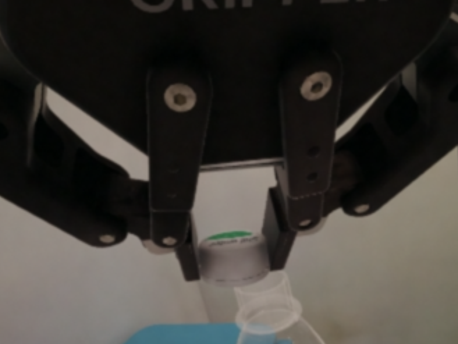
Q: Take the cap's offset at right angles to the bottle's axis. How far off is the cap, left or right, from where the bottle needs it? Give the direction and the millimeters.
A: 10.3 mm left
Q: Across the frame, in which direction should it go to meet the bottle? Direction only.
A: right
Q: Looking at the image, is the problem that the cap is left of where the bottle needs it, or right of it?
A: It's left of it.
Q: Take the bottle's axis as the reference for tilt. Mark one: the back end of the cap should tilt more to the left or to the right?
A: left
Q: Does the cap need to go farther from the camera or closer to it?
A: Closer to the camera, by 5.8 mm.
